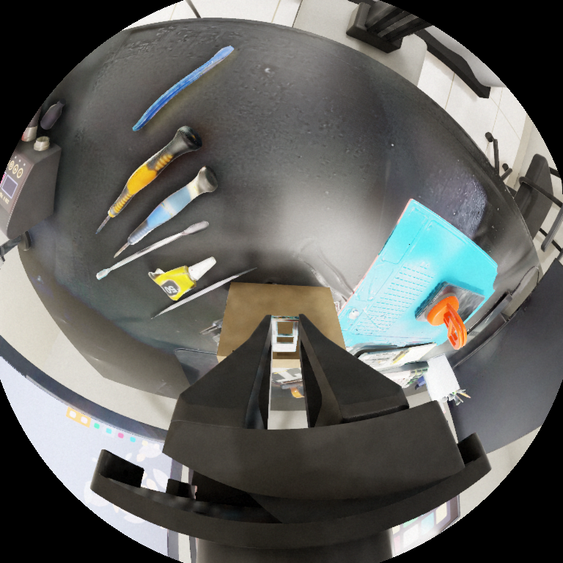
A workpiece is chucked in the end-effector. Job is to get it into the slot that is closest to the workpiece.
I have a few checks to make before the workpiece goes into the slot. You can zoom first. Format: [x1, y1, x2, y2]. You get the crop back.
[230, 290, 330, 390]
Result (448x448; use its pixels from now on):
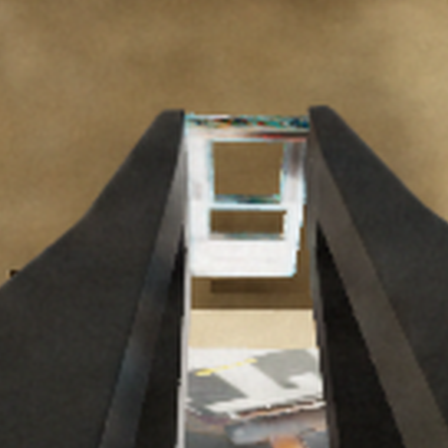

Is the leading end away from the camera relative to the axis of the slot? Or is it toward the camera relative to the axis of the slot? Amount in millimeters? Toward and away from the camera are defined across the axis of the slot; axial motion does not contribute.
Toward, 5 mm

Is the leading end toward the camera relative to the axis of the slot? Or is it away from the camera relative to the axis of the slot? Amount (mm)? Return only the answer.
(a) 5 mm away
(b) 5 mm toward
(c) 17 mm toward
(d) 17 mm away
b

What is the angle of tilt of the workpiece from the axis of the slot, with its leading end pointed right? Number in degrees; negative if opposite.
4.5

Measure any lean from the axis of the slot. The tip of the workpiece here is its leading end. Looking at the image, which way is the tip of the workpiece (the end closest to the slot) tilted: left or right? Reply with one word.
right

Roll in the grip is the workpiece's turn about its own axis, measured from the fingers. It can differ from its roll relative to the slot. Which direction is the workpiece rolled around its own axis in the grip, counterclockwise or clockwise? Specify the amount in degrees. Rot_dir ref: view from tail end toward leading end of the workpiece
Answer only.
Clockwise, 1.5°
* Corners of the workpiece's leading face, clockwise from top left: [190, 269], [291, 270], [292, 277], [190, 276]
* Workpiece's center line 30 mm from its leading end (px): [249, 158]
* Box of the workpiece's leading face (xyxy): [190, 269, 292, 277]
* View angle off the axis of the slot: 29.1°
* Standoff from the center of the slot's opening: 12 mm
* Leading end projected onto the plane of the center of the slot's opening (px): [233, 307]
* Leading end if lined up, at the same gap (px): [272, 253]
